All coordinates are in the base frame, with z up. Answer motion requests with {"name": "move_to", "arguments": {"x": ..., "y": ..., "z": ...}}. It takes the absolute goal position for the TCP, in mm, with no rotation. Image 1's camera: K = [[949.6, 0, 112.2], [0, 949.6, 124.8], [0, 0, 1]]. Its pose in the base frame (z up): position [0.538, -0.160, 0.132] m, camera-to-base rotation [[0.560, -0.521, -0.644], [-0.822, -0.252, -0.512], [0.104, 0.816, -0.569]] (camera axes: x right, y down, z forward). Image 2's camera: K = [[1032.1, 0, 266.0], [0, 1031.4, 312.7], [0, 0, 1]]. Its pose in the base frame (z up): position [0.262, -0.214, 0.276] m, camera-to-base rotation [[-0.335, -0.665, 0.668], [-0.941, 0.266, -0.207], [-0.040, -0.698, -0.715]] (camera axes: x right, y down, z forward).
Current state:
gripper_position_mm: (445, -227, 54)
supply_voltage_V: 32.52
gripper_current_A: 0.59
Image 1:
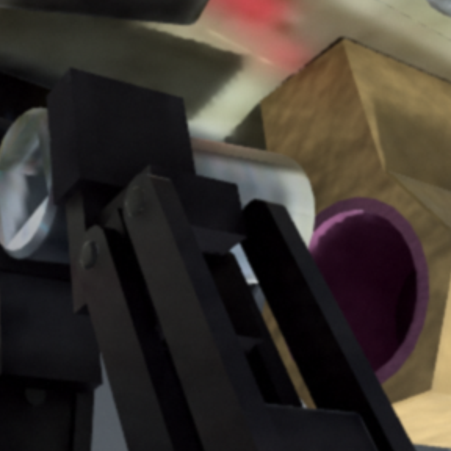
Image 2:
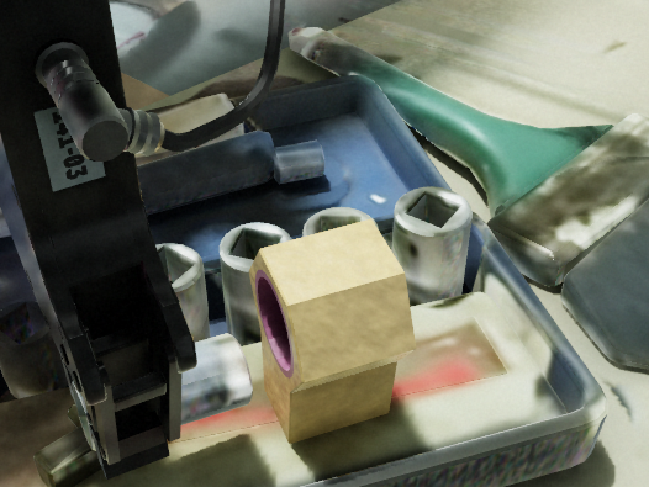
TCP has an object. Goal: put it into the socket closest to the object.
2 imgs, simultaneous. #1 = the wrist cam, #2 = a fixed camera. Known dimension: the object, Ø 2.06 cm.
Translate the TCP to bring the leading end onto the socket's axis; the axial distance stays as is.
{"name": "move_to", "arguments": {"x": 447, "y": -227, "z": 66}}
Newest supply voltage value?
32.52 V
